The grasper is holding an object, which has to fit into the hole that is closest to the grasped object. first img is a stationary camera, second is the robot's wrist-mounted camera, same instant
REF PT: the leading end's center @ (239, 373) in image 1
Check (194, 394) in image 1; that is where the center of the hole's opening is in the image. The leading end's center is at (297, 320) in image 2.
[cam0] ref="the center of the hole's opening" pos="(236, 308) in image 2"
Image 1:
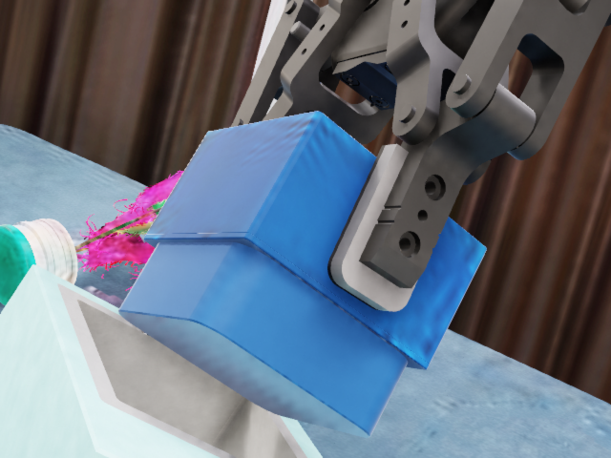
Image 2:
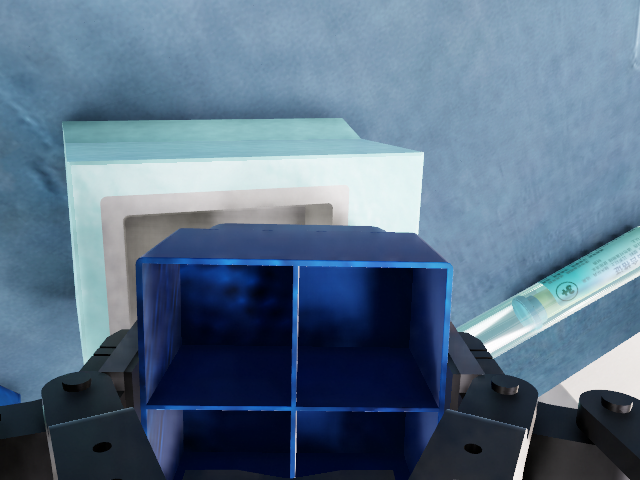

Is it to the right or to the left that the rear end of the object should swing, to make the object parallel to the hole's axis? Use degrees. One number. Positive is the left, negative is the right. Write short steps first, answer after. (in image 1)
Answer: Leading end at (239, 373)
50 mm back along its center line: (326, 216)
If it were straight, that would be at (345, 218)
The difference has a component of 16.6 px to the left
At about 3.7 px/mm, that's 16.6 / 3.7 = 4.5 mm
Its rear end leans asin(4.5 / 50) = 5° that way, so its leading end points to the right
Answer: -5
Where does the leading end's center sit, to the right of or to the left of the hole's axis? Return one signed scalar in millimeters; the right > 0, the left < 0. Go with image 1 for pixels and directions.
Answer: 6.9
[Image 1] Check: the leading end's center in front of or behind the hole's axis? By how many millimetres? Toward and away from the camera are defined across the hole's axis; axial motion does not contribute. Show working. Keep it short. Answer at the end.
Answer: Image 1: leading end at (239, 373), hole at (194, 394)
Image 2: leading end at (297, 320), hole at (236, 308)
Let g be the gap along the axis, d the offset away from image 1's camera, and s the offset to the right in image 1
s ≈ 6.9 mm
In image 1 it looks 11.2 mm out along the axis: 0.97 g + 0.26 d = 11.2
In image 2 it looks 14.1 mm out along the axis: 0.45 g - 0.78 d - 0.45 s = 14.1
Solving: g = 15.1 mm, d = -13.3 mm
Answer: in front, 13.3 mm
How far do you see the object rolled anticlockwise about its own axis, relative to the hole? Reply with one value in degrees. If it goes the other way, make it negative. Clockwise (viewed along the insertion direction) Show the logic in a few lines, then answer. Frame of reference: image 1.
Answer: Across its leading end, its midline runs from (151, 315) to (320, 426)
Matched to the hole, that would run from (152, 315) to (319, 426)
So it's rolled about 1° clockwise
Answer: -1
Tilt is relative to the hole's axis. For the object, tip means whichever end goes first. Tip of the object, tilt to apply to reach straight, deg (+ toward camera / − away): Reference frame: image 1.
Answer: -22°
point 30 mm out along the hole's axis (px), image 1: (254, 306)
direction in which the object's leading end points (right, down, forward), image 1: [-0.46, 0.84, -0.29]
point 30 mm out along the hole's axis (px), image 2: (265, 347)
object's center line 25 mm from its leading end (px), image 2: (295, 349)
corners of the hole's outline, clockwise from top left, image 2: (122, 215), (333, 202), (327, 383), (135, 419)
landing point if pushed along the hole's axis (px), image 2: (280, 303)
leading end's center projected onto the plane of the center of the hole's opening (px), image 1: (208, 419)
